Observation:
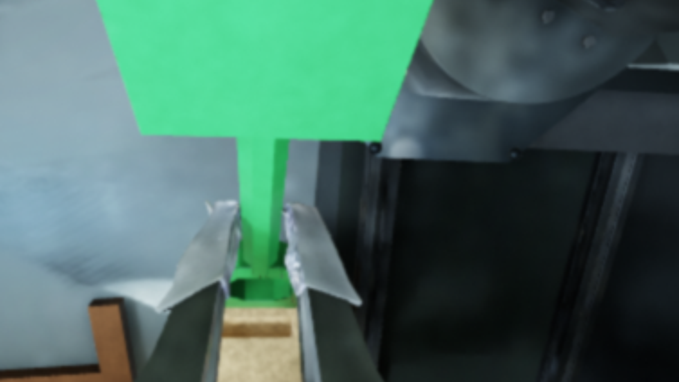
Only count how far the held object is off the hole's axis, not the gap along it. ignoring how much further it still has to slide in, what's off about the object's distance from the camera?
it's too close
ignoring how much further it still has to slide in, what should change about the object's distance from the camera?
make it farther
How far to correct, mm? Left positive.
2.8 mm
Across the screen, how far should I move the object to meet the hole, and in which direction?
2.8 mm to the left
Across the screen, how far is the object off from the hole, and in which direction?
2.8 mm to the right
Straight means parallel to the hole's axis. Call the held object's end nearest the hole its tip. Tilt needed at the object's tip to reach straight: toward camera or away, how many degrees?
Toward, 11°
